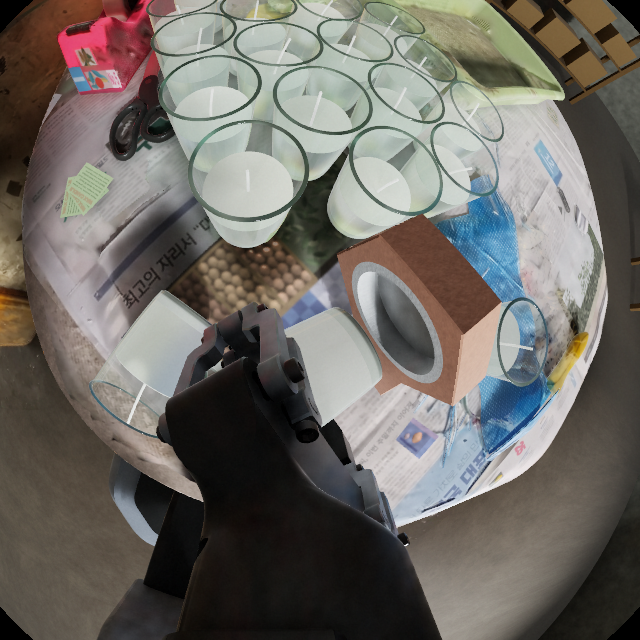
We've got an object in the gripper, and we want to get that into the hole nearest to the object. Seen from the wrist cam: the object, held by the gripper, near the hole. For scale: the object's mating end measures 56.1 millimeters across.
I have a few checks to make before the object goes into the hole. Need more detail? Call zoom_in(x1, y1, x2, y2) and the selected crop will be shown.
zoom_in(290, 230, 510, 450)
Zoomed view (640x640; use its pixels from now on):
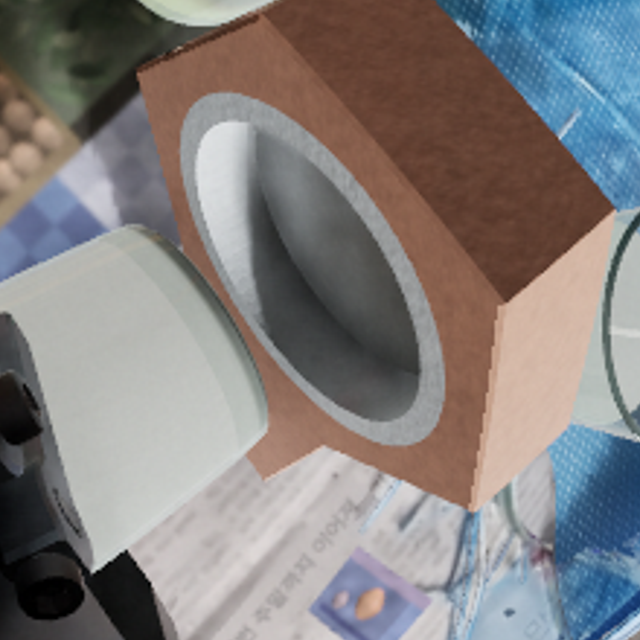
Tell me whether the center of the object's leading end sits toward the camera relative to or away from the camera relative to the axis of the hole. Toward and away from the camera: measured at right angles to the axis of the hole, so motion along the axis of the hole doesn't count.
away
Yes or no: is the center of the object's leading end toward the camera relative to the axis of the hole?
no
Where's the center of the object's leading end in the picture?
(197, 329)
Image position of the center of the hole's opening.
(298, 277)
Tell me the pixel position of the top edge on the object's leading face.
(130, 225)
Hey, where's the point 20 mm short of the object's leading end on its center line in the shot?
(118, 379)
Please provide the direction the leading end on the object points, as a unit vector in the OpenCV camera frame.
[0.84, -0.50, 0.21]
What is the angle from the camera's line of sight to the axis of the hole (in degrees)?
66
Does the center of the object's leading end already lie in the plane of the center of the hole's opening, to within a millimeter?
no
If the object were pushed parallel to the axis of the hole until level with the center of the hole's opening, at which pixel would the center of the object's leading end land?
(232, 307)
